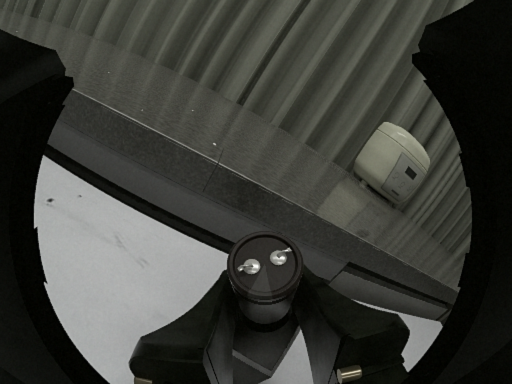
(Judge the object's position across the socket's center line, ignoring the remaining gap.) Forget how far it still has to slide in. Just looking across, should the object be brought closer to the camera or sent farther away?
closer
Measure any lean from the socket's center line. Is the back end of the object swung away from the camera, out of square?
No
